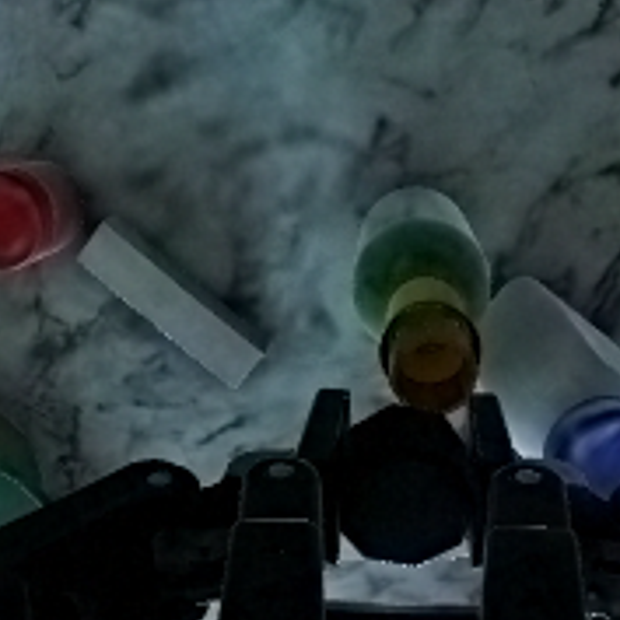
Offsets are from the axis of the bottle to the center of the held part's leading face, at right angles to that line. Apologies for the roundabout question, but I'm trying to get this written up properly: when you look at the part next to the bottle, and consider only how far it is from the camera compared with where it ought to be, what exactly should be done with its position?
Move it closer to the camera
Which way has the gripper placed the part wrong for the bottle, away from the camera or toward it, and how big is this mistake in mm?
Away from the camera, 5.0 mm.
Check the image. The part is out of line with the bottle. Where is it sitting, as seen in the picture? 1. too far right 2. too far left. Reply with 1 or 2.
2
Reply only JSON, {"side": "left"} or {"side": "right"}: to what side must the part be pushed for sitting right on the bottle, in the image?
{"side": "right"}
